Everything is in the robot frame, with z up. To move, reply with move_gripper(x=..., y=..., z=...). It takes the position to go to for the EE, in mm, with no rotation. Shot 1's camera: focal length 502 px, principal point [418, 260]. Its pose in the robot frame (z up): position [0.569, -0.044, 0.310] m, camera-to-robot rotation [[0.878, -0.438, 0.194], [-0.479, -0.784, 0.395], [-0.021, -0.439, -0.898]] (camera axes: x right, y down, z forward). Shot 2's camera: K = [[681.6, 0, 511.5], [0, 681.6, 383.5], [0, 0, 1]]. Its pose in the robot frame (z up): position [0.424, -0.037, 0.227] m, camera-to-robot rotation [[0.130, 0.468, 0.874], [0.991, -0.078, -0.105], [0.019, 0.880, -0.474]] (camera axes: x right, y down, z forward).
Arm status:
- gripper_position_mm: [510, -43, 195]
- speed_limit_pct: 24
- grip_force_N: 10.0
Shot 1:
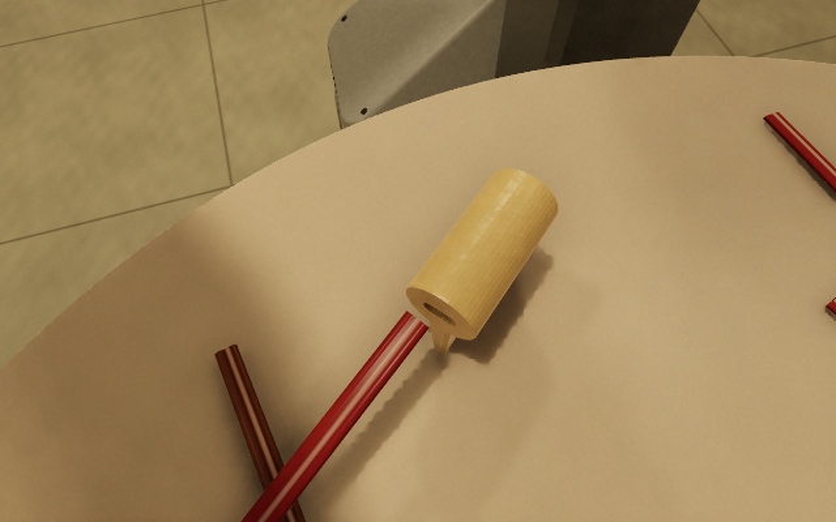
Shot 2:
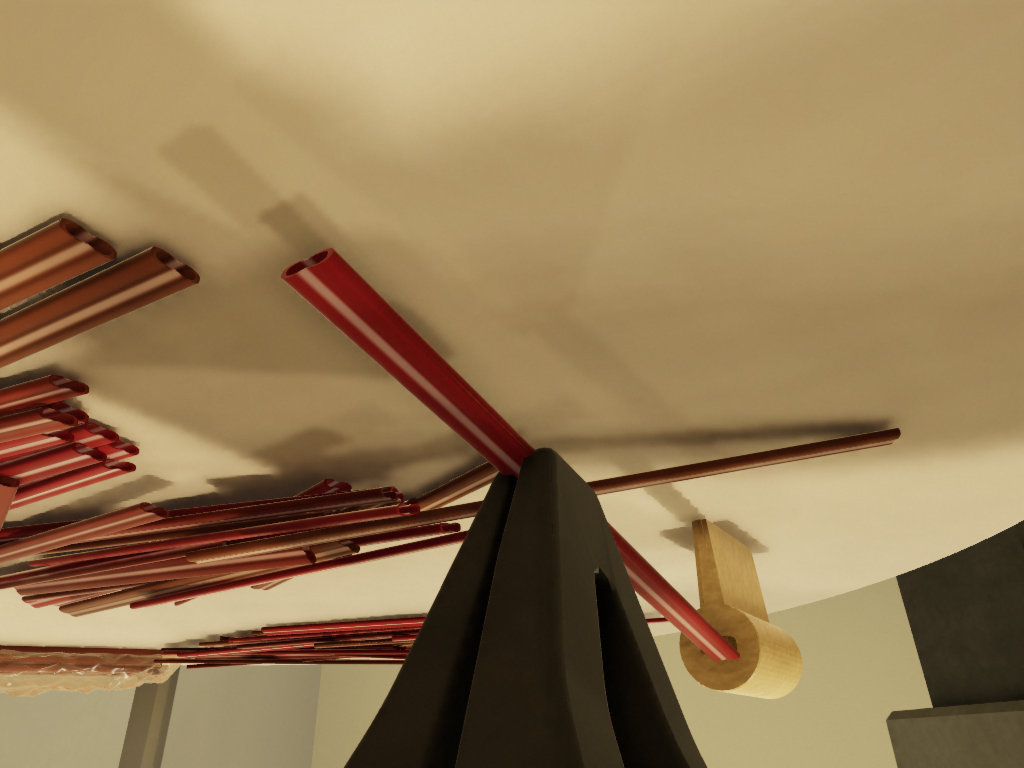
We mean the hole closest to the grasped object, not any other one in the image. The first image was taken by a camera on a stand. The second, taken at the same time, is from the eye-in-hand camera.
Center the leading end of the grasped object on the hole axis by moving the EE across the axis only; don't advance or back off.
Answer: move_gripper(x=511, y=-45, z=192)
